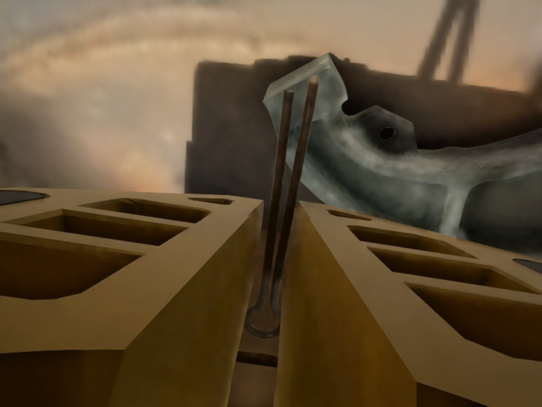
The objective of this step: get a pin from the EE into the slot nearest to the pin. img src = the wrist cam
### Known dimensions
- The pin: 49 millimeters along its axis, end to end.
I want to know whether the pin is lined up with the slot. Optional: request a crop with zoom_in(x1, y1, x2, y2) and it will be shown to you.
zoom_in(140, 187, 360, 407)
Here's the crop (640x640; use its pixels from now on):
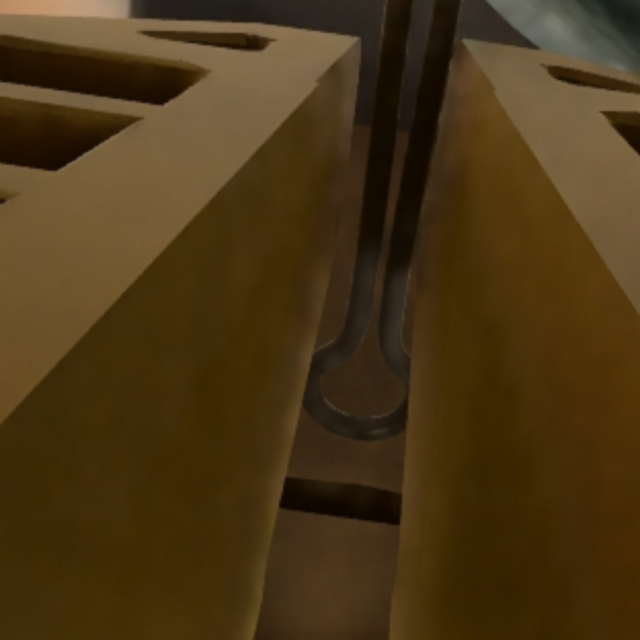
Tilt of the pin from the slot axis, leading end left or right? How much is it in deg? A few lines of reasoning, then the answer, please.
Leading end at (355, 437)
30 mm back along its center line: (418, 23)
If it were straight, that would be at (411, 21)
The difference has a component of 7.2 px right
At about 18.7 px/mm, that's 7.2 / 18.7 = 0.4 mm
Its back end leans asin(0.4 / 30) = 1° that way, so its leading end points left
Answer: left, 1°
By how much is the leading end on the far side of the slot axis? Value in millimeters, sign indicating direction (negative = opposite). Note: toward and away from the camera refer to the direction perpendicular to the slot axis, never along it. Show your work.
Leading end at (355, 437), slot at (342, 499)
Gap along the axis ≈ 8.5 mm
Pushed straight in, it lands at (342, 532)
Its miss has a component of 32.3 px to the near side
Scale that way ≈ 11.47 px/mm
Offset = 32.3 / 11.47 = 2.8 mm
Answer: -2.8
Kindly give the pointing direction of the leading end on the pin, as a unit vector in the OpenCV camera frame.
[-0.12, 0.87, 0.47]
